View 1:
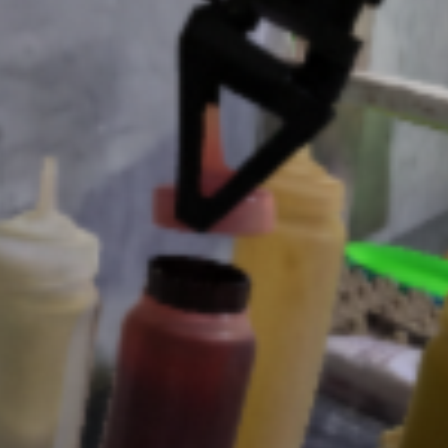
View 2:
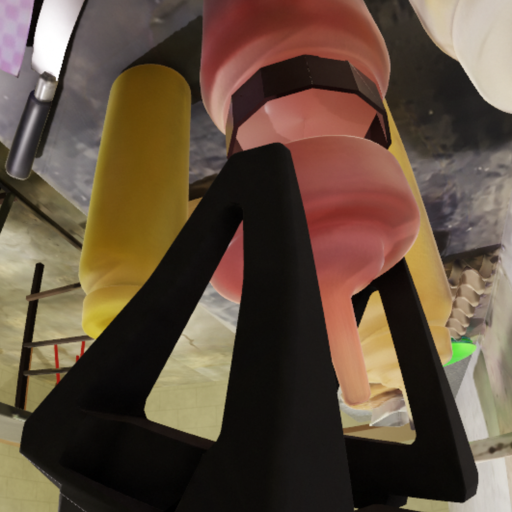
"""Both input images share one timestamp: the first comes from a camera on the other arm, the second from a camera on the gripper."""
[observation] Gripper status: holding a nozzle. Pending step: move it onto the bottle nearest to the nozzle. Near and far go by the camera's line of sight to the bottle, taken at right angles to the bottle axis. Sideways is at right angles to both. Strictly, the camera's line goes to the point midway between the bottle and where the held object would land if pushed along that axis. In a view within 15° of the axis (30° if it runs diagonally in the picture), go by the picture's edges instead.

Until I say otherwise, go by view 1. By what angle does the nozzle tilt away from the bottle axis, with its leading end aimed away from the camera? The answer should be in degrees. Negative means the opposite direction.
-3

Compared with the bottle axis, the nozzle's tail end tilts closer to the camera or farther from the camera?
Farther

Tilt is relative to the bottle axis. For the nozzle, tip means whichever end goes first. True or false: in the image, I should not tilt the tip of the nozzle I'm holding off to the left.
False

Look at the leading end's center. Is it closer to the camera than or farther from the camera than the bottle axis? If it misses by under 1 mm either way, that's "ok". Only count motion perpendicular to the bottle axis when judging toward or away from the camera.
Closer
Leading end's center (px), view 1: [213, 226]
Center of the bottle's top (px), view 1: [199, 269]
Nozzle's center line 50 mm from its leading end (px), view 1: [213, 114]
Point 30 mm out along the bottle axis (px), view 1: [207, 204]
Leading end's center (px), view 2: [301, 207]
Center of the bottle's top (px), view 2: [311, 149]
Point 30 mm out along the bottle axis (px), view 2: [327, 234]
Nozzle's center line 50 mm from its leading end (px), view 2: [352, 387]
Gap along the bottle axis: 21.4 mm
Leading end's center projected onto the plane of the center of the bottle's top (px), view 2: [292, 148]
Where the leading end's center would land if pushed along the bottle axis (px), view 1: [206, 272]
